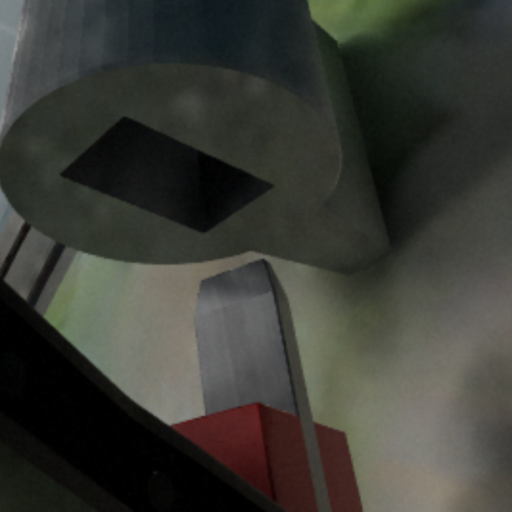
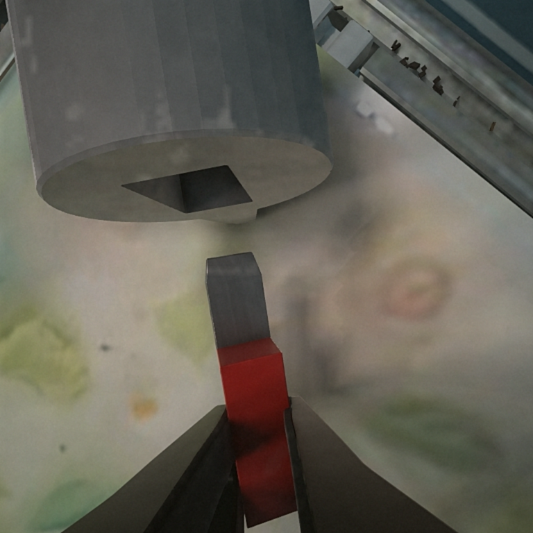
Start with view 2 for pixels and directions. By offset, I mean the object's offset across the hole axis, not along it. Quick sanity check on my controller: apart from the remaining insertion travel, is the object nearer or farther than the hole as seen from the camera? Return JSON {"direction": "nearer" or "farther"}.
{"direction": "farther"}
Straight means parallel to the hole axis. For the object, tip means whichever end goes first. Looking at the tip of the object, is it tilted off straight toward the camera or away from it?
Toward
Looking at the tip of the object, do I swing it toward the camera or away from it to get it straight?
Away
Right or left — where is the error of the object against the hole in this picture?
Right
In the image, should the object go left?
Yes
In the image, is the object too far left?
No
